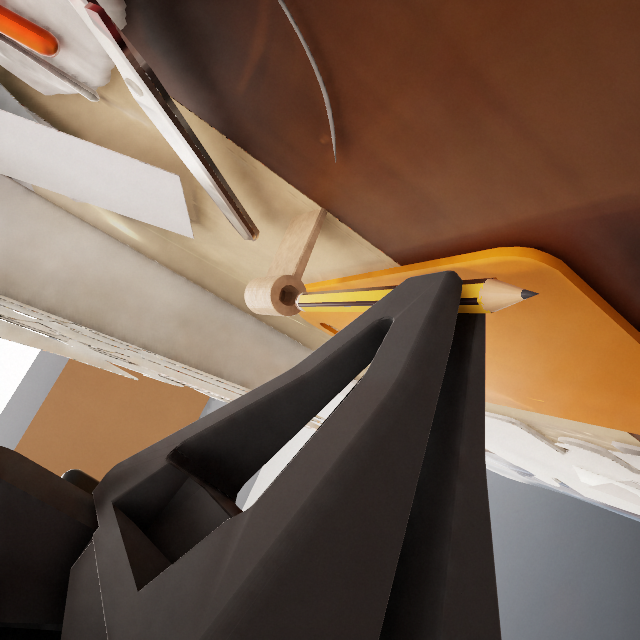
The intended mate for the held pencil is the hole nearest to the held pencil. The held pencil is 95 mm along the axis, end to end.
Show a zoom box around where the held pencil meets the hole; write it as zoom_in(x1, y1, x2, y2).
zoom_in(240, 260, 360, 380)
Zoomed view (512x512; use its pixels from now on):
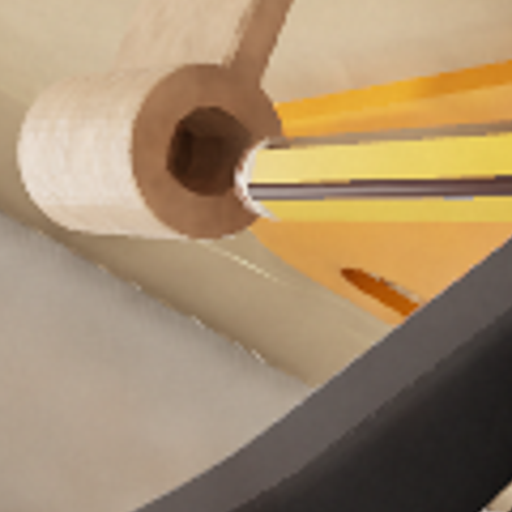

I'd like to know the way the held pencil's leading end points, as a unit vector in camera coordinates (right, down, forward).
[-0.46, -0.02, 0.89]

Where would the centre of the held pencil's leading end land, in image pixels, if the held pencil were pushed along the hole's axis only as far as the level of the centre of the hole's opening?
(217, 178)

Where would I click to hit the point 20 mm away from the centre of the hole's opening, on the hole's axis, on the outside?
(328, 151)

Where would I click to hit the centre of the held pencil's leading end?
(265, 179)

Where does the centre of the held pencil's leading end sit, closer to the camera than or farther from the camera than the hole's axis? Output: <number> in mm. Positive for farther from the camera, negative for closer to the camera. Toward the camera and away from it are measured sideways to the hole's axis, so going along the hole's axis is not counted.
1

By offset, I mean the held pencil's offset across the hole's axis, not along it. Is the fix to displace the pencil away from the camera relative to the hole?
No

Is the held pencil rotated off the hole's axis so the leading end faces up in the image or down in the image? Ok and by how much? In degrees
Down, 1°

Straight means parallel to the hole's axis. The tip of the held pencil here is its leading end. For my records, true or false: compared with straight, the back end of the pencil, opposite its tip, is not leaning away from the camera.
True

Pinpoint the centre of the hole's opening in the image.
(209, 151)
